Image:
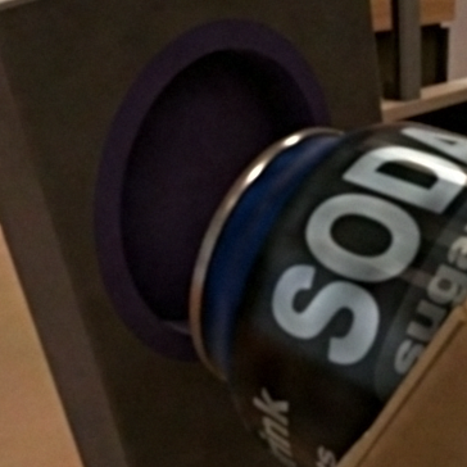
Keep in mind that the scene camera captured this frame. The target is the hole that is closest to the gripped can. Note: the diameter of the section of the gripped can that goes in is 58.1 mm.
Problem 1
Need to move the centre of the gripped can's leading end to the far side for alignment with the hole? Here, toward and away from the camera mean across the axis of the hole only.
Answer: No
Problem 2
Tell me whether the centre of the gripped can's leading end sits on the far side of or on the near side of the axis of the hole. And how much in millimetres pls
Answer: 7 mm to the far side
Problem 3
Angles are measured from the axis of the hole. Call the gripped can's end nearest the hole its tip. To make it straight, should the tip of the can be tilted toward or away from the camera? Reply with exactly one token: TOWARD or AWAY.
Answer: AWAY
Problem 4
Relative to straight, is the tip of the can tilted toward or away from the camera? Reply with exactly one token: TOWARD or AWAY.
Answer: TOWARD
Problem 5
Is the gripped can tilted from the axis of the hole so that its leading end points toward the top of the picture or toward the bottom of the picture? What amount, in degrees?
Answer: 9° up
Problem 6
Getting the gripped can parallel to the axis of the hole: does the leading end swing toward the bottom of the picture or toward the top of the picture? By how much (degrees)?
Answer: 9° down
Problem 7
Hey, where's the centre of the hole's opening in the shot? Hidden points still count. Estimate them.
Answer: (234, 194)
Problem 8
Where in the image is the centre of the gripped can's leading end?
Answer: (286, 257)
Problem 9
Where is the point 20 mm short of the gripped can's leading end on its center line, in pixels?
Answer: (369, 297)
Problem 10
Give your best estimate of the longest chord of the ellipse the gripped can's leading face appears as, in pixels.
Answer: 270
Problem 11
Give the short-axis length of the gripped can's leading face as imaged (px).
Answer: 150
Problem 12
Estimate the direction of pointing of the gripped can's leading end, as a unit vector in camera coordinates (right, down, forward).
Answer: [-0.69, -0.31, 0.66]
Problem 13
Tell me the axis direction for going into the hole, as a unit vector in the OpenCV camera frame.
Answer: [-0.70, -0.15, 0.70]
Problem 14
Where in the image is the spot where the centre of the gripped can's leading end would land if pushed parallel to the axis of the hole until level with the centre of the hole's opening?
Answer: (243, 245)
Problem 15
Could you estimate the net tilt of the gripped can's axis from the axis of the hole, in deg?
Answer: 9
